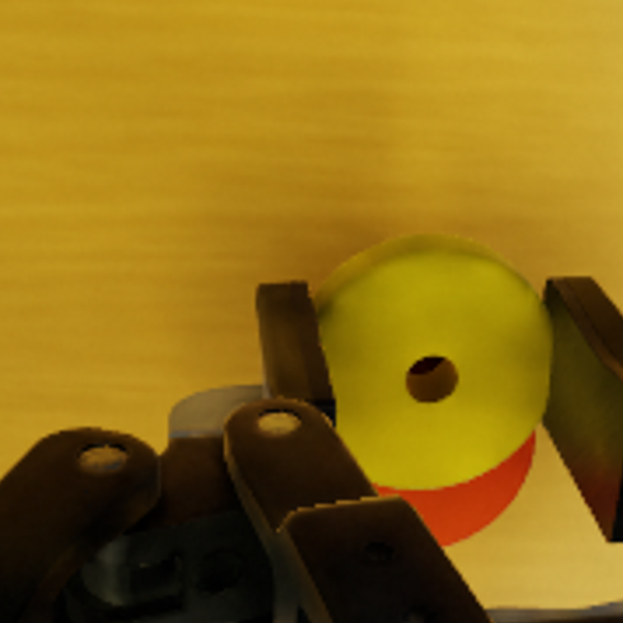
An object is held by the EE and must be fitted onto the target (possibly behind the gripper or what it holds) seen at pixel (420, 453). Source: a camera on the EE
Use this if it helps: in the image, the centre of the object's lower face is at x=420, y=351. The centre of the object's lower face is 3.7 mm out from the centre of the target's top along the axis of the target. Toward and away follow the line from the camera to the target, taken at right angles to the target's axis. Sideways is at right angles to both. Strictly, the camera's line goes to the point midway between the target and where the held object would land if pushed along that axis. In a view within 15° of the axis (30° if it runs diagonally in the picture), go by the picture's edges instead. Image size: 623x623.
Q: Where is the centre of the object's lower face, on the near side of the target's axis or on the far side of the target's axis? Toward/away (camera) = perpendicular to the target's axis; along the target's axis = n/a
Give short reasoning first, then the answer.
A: Leading end at x=420, y=351, target at x=420, y=453
Gap along the axis ≈ 3.7 mm
Pushed straight on, it lands at x=416, y=341
Its miss has a component of 106.3 px to the near side
Scale that way ≈ 5.85 px/mm
Offset = 106.3 / 5.85 = 18.2 mm
Final answer: Near side
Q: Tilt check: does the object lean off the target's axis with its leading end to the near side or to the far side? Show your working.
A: If it were straight, the object would be seen about 24° from end-on
It's seen about 28° from end-on
Its back end leans 28 - 24 = 4° to the far side, so its leading end points to the near side
Final answer: Near side
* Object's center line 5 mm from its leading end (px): x=426, y=366
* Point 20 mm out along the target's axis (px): x=441, y=518
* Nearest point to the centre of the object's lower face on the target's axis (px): x=423, y=465
